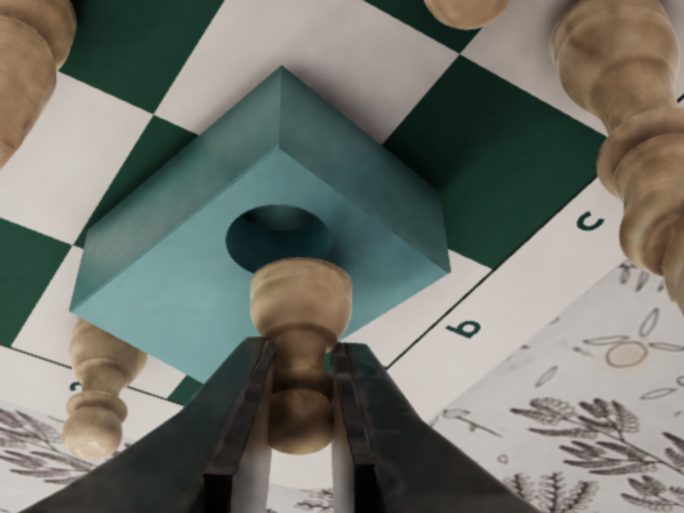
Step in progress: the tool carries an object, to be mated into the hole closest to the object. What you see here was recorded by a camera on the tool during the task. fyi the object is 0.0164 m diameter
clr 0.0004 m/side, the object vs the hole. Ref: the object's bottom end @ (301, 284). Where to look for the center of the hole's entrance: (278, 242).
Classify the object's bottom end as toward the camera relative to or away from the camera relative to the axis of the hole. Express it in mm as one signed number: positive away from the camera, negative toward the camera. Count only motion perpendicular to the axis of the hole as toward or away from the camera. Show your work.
Leading end at (301, 284), hole at (278, 242)
Gap along the axis ≈ 5.3 mm
Pushed straight in, it lands at (301, 260)
Its miss has a component of 17.0 px away from the camera
Scale that way ≈ 4.2 px/mm
Offset = 17.0 / 4.2 = 4.0 mm
Answer: +4.0

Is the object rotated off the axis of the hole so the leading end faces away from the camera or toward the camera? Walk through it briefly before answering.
Leading end at (301, 284)
20 mm back along its center line: (298, 398)
If it were straight, that would be at (301, 386)
The difference has a component of 13.2 px away from the camera
At about 3.98 px/mm, that's 13.2 / 3.98 = 3.3 mm
Its tail end leans asin(3.3 / 20) = 9° that way, so its leading end points toward the camera
Answer: toward
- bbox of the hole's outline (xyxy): [225, 204, 331, 278]
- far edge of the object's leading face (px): (300, 309)
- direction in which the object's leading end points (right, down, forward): [0.01, -0.80, 0.60]
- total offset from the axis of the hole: 5.6 mm
